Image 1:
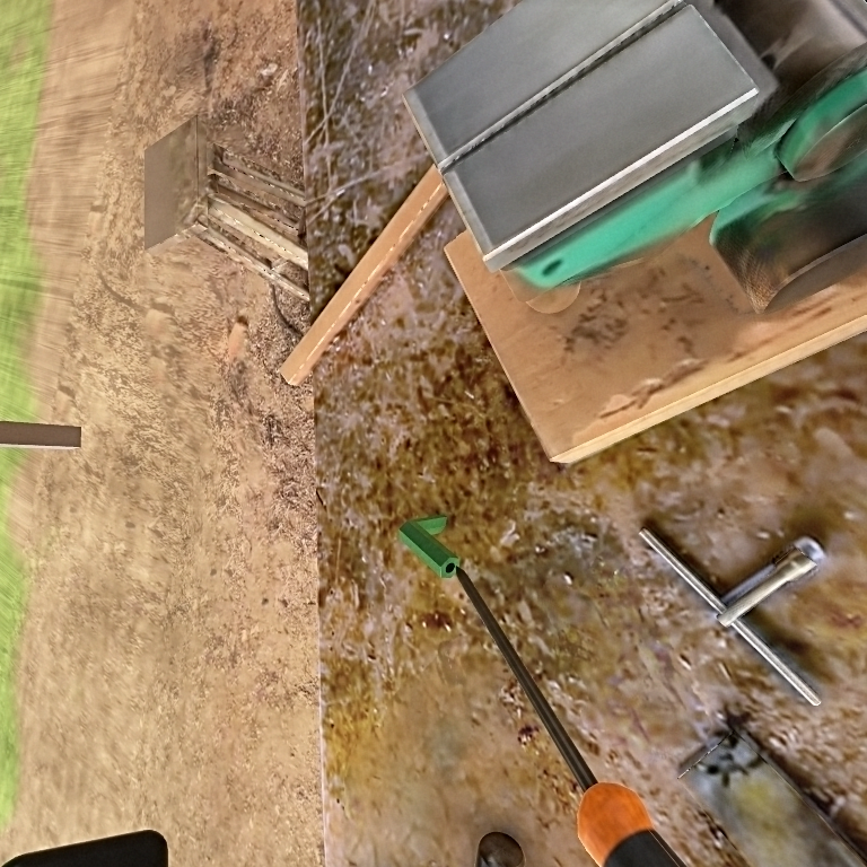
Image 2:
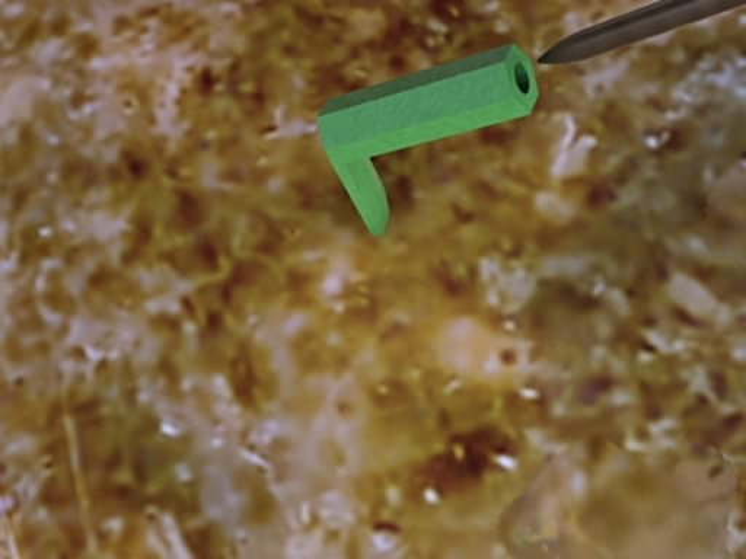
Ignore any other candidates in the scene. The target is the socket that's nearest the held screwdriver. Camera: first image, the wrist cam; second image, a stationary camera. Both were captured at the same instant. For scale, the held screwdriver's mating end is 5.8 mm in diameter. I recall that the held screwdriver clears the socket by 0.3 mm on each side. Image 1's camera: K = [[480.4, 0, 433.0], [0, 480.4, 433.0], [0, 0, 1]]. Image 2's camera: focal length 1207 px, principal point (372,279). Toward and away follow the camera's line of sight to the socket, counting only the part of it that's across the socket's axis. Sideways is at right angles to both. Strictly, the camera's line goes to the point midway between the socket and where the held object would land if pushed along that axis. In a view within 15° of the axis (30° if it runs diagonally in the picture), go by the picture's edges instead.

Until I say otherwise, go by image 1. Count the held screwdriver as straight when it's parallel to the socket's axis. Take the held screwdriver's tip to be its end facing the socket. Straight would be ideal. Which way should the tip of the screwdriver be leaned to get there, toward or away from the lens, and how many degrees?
Toward the lens, 11°
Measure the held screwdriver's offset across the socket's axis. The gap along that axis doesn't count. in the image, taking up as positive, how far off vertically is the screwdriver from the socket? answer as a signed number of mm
+2.8 mm
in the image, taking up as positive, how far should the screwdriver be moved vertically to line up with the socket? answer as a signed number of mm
-2.8 mm
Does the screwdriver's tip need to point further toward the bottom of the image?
Yes
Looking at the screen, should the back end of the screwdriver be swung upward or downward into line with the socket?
upward
